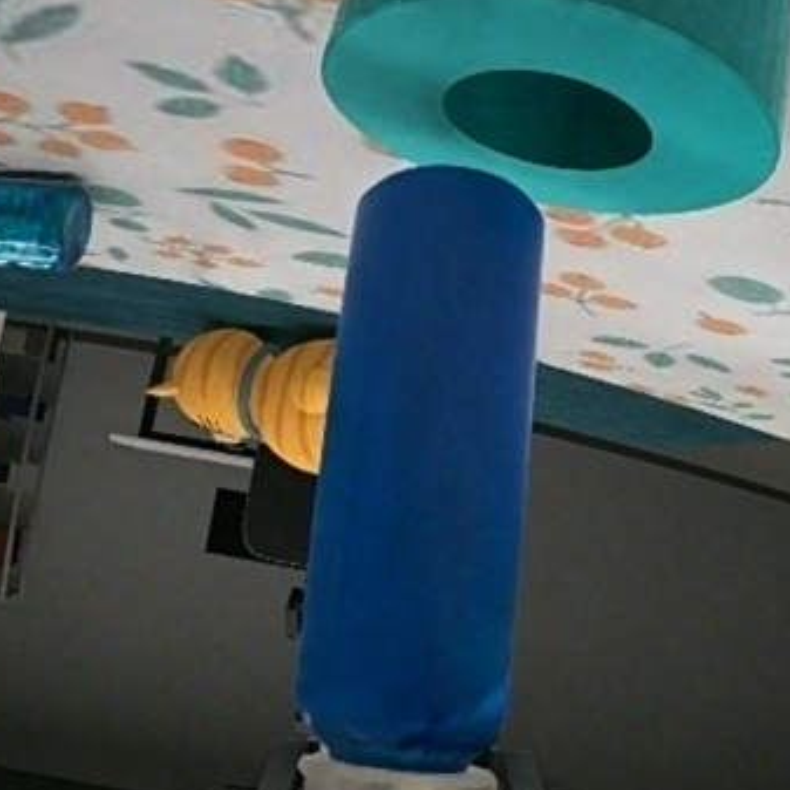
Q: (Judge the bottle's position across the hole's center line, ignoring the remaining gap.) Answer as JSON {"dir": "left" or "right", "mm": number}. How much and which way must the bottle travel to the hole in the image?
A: {"dir": "right", "mm": 13.9}
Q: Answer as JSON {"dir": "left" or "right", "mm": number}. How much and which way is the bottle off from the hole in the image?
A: {"dir": "left", "mm": 13.9}
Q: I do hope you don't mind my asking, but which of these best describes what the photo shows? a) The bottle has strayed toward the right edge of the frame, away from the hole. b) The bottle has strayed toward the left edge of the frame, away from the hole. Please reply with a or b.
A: b
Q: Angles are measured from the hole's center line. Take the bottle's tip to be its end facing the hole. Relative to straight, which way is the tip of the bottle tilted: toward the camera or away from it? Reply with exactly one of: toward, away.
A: away
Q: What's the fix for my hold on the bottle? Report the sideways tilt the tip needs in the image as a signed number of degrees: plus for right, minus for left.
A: 6°
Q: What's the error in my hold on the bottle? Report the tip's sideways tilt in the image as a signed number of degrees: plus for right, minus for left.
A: -6°
